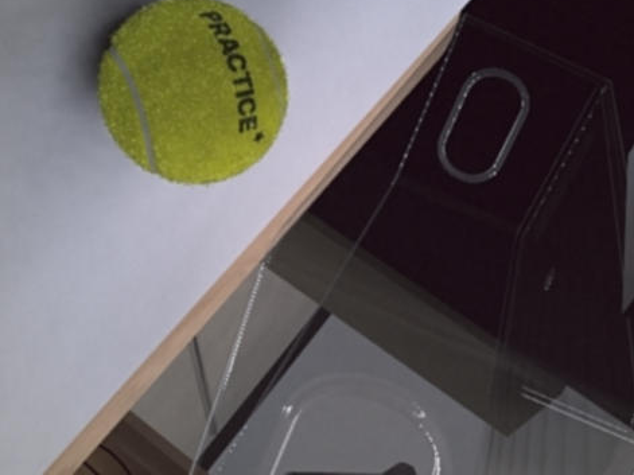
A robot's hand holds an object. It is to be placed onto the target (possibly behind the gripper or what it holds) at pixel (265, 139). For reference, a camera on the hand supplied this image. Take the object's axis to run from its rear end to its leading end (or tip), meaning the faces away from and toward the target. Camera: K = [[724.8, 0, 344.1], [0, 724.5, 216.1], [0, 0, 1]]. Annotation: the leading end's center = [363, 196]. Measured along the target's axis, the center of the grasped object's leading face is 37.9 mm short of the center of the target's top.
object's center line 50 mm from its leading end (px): [494, 256]
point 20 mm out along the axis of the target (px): [311, 169]
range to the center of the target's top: 25.6 cm
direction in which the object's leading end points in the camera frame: [-0.90, -0.42, 0.10]
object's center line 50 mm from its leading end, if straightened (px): [484, 275]
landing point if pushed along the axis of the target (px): [278, 140]

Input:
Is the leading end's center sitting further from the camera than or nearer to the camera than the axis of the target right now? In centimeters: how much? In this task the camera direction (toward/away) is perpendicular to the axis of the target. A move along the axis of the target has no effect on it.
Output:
further, 1.12 cm

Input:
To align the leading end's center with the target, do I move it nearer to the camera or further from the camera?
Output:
nearer

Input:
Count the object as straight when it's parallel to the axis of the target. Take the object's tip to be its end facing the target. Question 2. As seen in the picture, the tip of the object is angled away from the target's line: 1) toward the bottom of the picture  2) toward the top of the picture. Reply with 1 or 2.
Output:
1

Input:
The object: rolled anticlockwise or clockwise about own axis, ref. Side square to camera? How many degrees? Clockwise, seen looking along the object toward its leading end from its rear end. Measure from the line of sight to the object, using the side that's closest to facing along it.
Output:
anticlockwise, 27°

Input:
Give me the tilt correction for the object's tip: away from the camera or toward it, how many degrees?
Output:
Away from the camera, 8°

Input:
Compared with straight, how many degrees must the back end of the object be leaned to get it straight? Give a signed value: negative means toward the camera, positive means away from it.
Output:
-8°
